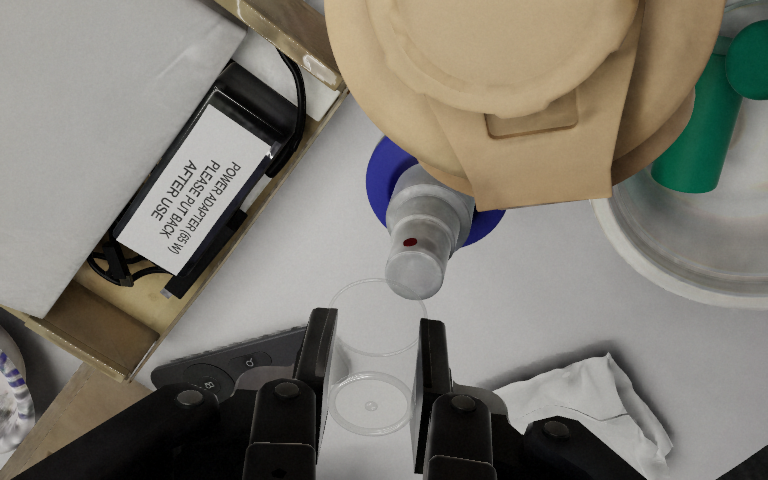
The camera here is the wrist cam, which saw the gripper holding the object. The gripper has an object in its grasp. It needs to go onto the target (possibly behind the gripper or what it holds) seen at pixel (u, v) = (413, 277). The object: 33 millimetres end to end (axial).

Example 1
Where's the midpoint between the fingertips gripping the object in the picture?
(375, 349)
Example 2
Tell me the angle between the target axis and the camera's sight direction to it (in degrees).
36 degrees
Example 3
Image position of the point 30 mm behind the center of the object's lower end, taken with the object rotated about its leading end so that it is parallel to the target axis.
(353, 394)
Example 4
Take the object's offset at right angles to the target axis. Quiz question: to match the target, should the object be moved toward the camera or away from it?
Toward it
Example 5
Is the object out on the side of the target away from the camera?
Yes
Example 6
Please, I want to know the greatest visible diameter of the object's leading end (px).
101 px
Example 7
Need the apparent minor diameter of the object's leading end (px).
78 px
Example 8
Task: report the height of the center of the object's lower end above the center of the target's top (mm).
18 mm
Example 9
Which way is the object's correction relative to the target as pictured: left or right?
Right
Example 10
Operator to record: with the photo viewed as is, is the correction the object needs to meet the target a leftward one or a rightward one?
Rightward
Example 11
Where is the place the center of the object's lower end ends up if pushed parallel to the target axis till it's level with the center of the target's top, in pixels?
(389, 279)
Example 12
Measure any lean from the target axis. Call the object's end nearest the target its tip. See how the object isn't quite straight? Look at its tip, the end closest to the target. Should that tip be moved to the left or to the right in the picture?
Right
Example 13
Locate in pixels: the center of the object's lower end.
(377, 317)
